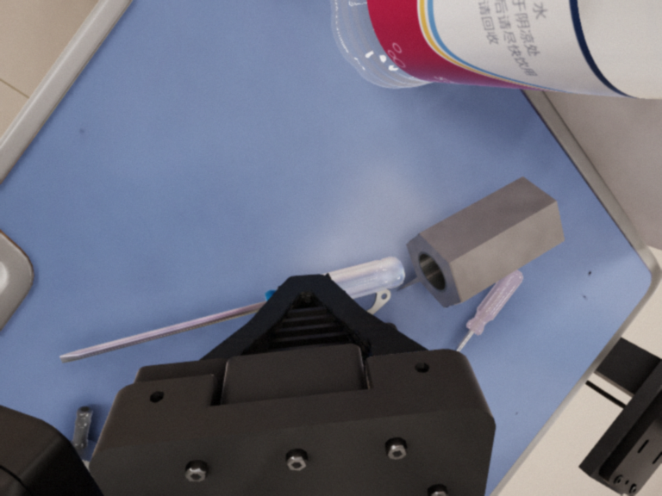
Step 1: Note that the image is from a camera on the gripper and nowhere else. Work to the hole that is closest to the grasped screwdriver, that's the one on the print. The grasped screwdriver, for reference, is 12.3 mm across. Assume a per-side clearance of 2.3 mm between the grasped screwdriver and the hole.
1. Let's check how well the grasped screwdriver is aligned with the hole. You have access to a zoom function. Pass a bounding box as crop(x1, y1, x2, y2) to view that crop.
crop(310, 160, 490, 340)
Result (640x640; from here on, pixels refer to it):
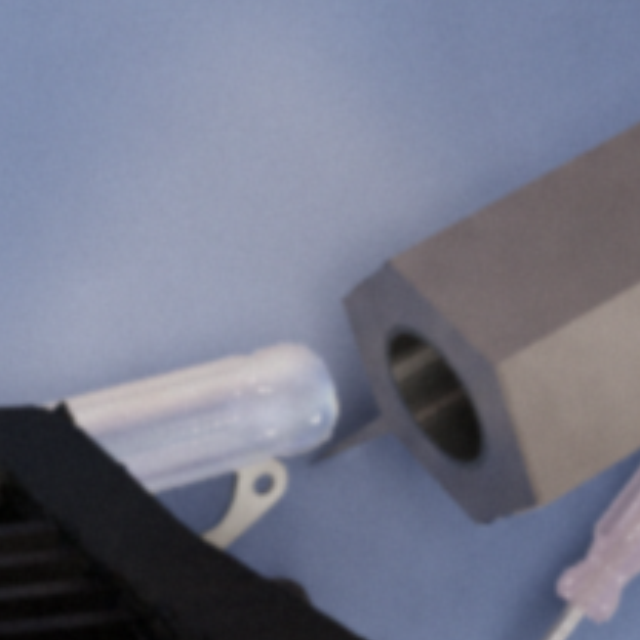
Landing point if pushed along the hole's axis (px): (419, 337)
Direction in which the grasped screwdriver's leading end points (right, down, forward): [0.95, -0.23, 0.22]
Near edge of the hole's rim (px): (461, 384)
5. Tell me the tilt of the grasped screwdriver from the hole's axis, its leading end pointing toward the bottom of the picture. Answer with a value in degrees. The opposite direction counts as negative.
14
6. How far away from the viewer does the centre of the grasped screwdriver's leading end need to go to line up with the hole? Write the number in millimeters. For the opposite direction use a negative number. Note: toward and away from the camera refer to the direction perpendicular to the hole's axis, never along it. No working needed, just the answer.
5.3
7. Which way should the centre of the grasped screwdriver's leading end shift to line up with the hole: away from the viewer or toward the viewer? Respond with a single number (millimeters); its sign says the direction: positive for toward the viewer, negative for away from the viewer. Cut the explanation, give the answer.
-5.3
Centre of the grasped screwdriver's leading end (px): (327, 388)
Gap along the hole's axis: 12.8 mm
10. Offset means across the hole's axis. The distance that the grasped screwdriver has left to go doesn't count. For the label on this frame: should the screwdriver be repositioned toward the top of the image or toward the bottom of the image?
Bottom
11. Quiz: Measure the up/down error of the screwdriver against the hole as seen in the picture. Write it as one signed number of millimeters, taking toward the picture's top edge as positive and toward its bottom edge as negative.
+7.0 mm
